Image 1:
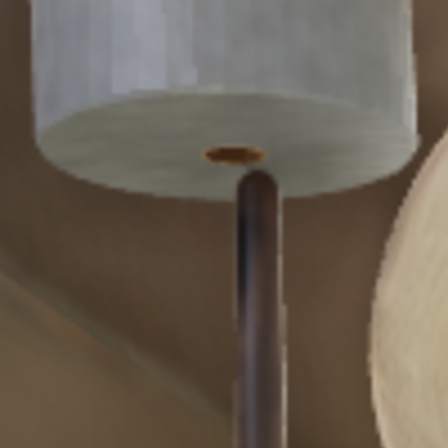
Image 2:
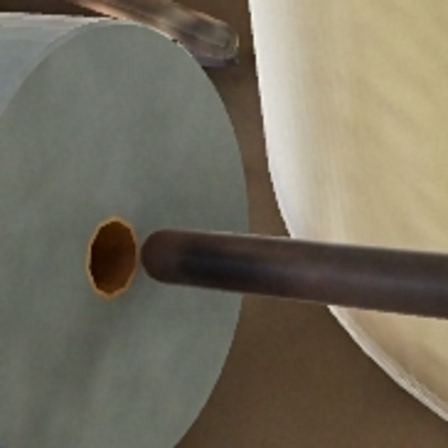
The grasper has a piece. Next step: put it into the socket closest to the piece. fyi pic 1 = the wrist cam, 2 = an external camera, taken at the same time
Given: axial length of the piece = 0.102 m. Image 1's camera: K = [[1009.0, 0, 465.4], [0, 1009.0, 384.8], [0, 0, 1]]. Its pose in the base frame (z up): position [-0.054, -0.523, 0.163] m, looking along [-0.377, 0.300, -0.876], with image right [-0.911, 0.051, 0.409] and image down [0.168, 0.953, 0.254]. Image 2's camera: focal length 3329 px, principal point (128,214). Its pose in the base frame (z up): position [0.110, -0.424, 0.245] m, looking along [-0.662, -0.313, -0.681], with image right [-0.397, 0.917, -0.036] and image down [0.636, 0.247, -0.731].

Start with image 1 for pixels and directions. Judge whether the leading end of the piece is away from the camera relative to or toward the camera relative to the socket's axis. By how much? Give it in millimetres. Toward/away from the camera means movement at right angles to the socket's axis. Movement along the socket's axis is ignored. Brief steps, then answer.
Image 1: leading end at (256,170), socket at (234,156)
Image 2: leading end at (145,253), socket at (112,257)
Let g be the gap along the axis, d the offset away from image 1's camera, and s the offset to the right in image 1
s ≈ 2.4 mm
In image 1 it looks 1.6 mm out along the axis: 0.96 g + 0.28 d = 1.6
In image 2 it looks -0.6 mm across the axis (down is positive): 0.59 d - 0.81 s = -0.6
Solving: g = 1.0 mm, d = 2.3 mm
Answer: away, 2.3 mm
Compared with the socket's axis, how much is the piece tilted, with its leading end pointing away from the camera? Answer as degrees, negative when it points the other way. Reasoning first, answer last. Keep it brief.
If it were straight, the piece would be seen about 75° from end-on
It's seen about 73° from end-on
Its tail end leans 75 - 73 = 2° toward the camera, so its leading end points away from the camera
Answer: 2
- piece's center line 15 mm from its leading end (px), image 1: (262,299)
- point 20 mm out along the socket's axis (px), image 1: (242,332)
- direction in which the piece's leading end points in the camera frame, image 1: [-0.06, -1.00, 0.08]
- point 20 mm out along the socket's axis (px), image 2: (303,279)
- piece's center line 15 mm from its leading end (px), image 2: (285,267)
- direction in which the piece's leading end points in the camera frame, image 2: [-0.78, -0.07, 0.62]
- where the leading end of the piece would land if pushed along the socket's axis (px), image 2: (136,252)
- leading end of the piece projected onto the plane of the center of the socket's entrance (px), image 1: (256,161)
